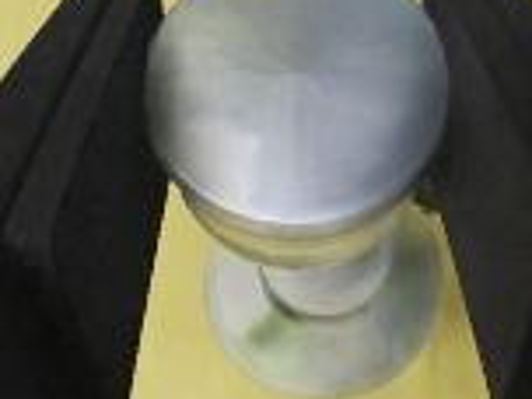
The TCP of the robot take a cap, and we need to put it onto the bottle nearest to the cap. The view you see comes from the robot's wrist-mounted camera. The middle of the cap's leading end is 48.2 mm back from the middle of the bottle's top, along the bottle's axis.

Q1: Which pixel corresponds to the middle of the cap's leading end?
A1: (298, 153)
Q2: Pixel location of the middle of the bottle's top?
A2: (326, 231)
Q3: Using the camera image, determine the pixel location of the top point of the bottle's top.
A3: (324, 162)
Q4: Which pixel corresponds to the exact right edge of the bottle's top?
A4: (400, 227)
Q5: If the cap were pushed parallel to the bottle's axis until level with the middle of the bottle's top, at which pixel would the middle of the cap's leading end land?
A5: (305, 241)
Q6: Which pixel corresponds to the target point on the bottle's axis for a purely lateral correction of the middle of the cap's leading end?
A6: (330, 137)
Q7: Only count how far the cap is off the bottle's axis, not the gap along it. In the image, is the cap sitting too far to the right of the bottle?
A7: No
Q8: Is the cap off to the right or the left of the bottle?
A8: It's off to the left.
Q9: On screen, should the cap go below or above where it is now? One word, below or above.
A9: above
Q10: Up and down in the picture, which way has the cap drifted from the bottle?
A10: Down
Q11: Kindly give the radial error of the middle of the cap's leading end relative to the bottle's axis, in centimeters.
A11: 0.43 cm
